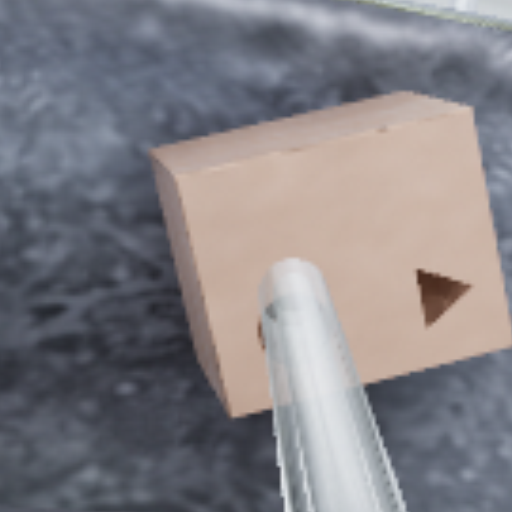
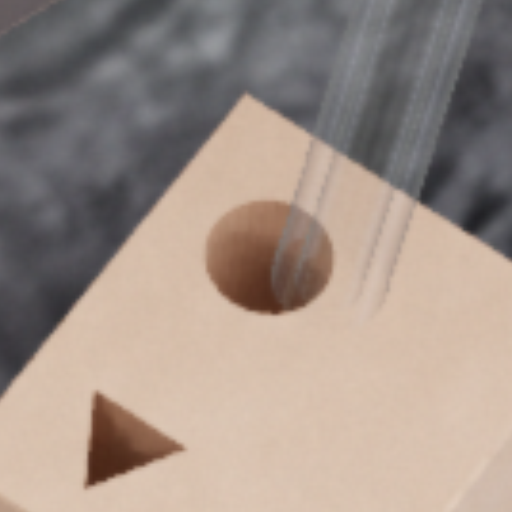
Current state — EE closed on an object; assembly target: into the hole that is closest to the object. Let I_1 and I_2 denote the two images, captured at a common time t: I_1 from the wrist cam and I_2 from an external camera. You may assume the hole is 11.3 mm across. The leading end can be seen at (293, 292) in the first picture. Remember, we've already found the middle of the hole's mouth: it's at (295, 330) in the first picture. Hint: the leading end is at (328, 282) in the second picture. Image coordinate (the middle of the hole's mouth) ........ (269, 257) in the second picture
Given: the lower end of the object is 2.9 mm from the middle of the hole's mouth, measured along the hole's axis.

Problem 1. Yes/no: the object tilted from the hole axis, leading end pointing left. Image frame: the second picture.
Yes
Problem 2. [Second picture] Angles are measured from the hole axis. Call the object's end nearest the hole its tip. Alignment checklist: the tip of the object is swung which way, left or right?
left
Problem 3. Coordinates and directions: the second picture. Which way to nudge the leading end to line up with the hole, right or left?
Left
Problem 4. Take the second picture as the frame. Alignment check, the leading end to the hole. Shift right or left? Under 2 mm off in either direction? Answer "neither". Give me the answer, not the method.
Left
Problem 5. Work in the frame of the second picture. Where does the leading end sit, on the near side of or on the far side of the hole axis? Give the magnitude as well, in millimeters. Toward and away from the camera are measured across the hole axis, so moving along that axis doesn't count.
3 mm to the near side
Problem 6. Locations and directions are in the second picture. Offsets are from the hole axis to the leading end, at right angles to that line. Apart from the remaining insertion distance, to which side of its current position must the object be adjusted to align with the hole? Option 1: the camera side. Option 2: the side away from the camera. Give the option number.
2
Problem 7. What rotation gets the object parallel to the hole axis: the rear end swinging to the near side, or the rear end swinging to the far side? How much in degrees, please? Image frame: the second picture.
6 degrees to the near side
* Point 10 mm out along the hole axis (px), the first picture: (308, 343)
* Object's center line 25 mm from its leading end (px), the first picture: (301, 328)
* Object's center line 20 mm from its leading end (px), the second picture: (368, 156)
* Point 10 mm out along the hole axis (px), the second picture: (278, 203)
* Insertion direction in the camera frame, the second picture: [-0.06, 0.46, 0.88]
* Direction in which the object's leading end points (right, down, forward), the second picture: [-0.15, 0.54, 0.83]
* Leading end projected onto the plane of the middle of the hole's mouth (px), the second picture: (326, 298)
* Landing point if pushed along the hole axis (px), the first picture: (289, 289)
